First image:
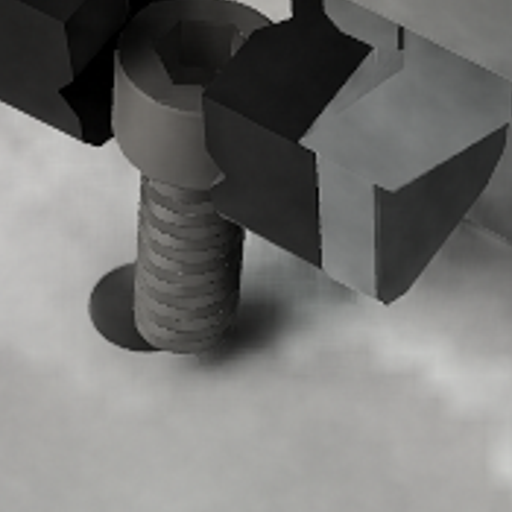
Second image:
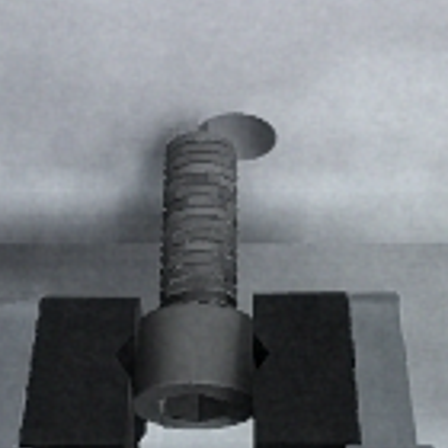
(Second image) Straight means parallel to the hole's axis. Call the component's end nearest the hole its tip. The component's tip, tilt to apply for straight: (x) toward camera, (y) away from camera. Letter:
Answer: y

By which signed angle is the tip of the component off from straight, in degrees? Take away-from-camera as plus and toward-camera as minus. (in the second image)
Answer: -6°

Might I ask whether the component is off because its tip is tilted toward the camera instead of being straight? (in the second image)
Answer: Yes

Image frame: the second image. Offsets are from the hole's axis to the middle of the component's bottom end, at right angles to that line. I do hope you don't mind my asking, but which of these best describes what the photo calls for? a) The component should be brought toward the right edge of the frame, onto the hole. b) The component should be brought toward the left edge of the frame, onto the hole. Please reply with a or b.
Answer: a

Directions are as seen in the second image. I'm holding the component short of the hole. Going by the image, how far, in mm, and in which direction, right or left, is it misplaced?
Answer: 3.9 mm, left

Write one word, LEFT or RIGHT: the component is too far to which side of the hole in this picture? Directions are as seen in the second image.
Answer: LEFT
